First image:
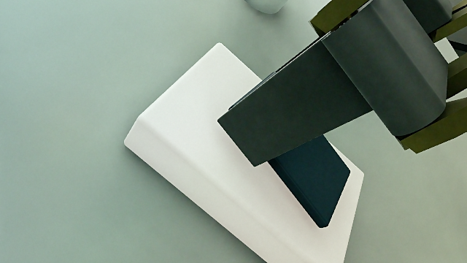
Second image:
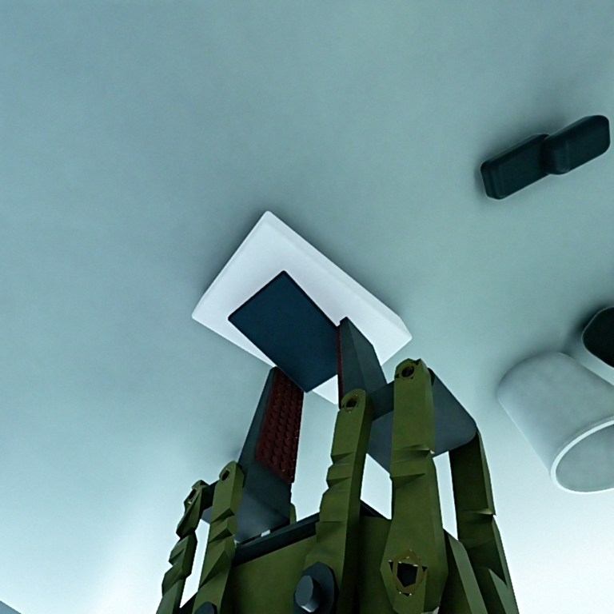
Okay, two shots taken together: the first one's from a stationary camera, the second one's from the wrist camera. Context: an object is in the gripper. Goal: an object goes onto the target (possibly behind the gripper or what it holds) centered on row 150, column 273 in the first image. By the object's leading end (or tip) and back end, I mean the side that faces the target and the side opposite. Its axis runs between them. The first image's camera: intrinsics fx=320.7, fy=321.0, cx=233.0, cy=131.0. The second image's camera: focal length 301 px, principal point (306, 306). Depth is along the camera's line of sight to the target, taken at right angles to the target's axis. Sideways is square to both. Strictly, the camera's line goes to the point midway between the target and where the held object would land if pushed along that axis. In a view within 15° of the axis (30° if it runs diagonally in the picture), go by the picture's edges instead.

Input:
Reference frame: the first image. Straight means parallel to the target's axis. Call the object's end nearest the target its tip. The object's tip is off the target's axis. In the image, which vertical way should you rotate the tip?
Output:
Down

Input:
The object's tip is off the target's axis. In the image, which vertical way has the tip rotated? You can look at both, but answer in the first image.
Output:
Up

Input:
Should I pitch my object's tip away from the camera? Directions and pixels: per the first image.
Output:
Yes.

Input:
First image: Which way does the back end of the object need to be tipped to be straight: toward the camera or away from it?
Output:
The back end needs to be tipped toward the camera.

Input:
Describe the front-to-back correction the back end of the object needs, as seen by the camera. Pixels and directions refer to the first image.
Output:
Leaning toward the camera

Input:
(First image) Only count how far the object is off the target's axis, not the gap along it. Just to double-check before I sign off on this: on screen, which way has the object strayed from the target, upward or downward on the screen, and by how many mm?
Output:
Downward, 2.9 mm

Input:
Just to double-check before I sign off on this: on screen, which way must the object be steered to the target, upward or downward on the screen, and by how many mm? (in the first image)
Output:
Upward, 2.9 mm

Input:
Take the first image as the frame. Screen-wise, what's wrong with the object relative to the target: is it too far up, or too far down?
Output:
It's too far down on the screen.

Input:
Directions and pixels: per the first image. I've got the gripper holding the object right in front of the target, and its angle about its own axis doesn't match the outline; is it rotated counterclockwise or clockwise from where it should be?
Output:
It's rotated 9° clockwise from where it should be.

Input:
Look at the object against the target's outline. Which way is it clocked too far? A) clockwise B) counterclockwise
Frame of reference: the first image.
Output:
A

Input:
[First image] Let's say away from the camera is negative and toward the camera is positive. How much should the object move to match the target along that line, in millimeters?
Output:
+4.2 mm

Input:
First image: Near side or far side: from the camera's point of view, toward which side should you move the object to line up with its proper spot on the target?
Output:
Near side

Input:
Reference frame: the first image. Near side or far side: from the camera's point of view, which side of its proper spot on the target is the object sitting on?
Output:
Far side
